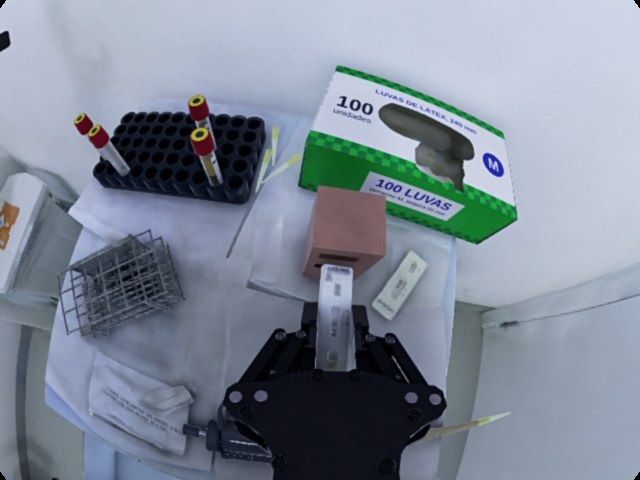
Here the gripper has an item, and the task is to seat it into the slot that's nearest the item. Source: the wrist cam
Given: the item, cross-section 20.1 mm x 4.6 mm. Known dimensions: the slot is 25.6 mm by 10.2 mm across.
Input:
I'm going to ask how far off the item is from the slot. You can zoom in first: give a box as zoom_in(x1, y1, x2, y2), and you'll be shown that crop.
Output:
zoom_in(270, 210, 440, 380)
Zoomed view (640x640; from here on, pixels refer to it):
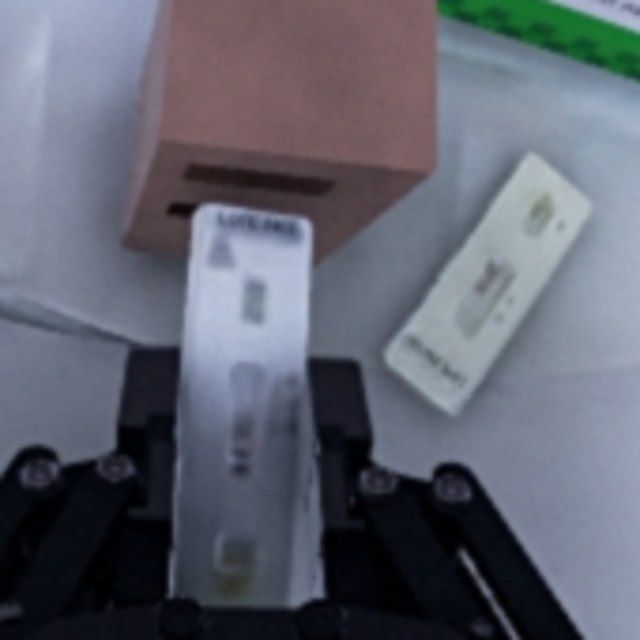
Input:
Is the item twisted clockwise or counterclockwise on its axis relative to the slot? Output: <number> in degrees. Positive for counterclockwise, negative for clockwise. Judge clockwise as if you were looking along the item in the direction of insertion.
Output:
-8.2
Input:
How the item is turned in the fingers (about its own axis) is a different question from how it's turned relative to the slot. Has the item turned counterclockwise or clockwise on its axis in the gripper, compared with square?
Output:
clockwise
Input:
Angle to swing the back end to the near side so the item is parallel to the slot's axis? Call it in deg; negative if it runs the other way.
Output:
-2.0
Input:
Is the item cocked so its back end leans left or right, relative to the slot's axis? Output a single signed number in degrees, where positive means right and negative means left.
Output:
0.5
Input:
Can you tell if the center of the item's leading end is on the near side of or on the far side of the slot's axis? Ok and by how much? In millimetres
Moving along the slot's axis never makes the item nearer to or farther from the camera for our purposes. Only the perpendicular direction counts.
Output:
0.0 mm
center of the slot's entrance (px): [258, 180]
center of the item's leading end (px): [253, 213]
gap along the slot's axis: 5.8 mm
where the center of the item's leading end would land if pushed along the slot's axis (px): [256, 180]
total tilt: 2.0°
